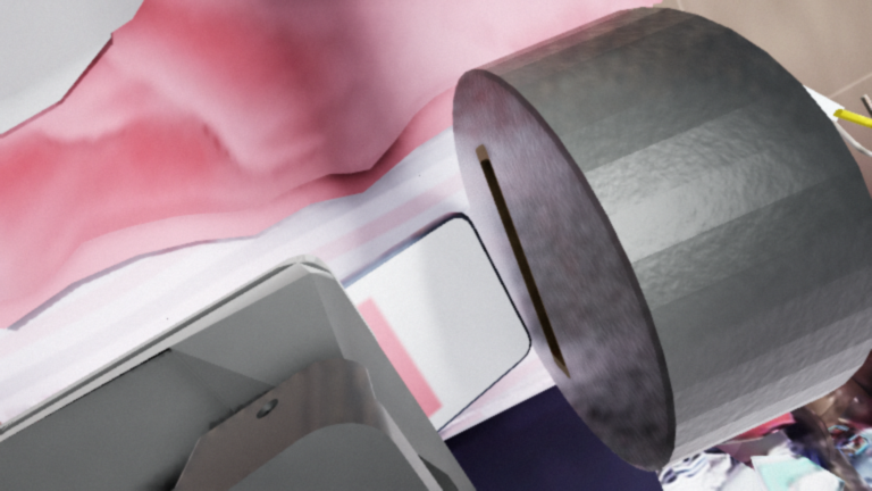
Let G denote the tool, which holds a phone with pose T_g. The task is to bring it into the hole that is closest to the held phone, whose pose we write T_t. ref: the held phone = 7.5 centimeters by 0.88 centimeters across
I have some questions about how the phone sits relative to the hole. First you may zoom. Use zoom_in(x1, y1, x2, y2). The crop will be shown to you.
zoom_in(230, 51, 670, 491)
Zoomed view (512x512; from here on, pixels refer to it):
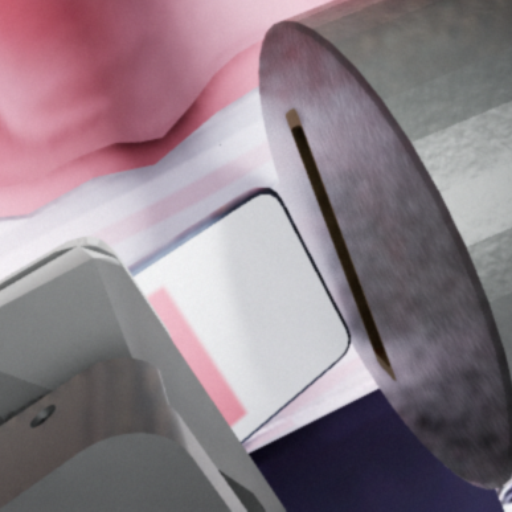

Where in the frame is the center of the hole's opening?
(341, 249)

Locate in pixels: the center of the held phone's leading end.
(313, 265)

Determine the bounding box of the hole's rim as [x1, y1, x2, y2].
[290, 123, 392, 370]

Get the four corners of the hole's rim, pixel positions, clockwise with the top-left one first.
(290, 128), (300, 123), (392, 370), (374, 352)

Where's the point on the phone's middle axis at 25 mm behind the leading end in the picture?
(260, 305)

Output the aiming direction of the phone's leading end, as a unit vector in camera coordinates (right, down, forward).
[0.80, -0.54, 0.27]

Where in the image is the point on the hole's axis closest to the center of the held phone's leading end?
(324, 255)

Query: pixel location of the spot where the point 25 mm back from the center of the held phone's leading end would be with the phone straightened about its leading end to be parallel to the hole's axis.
(251, 292)

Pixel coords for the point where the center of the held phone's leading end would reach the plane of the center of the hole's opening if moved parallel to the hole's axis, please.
(326, 260)

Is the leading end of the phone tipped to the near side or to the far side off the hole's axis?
Far side

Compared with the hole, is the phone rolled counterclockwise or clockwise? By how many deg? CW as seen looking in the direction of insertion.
7° clockwise

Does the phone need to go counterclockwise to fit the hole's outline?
Yes

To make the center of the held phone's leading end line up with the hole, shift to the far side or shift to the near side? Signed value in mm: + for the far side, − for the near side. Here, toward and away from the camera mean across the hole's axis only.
-27.8

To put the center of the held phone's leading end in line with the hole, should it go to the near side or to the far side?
Near side
